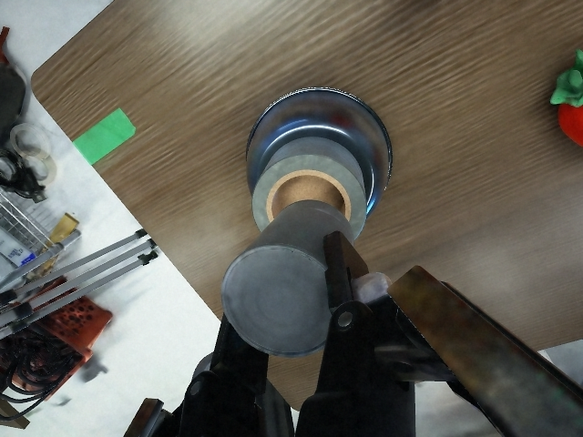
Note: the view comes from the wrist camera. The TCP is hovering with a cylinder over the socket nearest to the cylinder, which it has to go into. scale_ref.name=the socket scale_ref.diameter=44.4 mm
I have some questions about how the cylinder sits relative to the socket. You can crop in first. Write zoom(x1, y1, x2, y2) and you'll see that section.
zoom(180, 110, 450, 380)
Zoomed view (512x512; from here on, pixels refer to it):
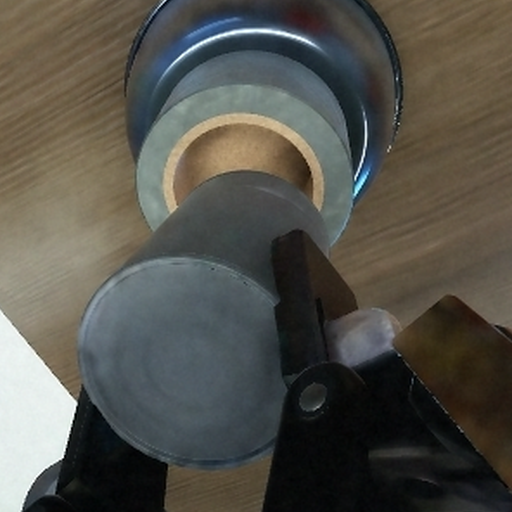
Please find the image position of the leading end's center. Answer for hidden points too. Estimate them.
[248, 247]
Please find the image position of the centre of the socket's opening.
[242, 190]
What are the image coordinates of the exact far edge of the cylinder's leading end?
[234, 318]
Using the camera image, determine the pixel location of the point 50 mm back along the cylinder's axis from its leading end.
[206, 333]
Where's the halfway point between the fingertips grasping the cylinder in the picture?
[217, 309]
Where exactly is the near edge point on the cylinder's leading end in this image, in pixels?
[263, 171]
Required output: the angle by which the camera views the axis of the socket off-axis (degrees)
25.7°
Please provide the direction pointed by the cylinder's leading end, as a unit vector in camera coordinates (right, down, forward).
[0.22, -0.28, 0.93]
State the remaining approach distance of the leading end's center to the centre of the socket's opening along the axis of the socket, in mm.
36.4 mm
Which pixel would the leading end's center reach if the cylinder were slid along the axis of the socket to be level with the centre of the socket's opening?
[257, 189]
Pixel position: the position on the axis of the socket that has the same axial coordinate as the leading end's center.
[231, 247]
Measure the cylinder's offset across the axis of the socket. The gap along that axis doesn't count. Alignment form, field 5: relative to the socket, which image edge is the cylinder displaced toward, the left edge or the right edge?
Right edge
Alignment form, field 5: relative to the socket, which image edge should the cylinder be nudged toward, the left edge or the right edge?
Left edge
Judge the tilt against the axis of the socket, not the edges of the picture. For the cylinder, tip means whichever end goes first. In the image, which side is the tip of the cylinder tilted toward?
Right
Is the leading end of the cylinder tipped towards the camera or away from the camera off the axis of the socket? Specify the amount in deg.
Away, 9.1°
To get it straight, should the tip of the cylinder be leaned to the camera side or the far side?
Lean it 9.1° to the camera side.
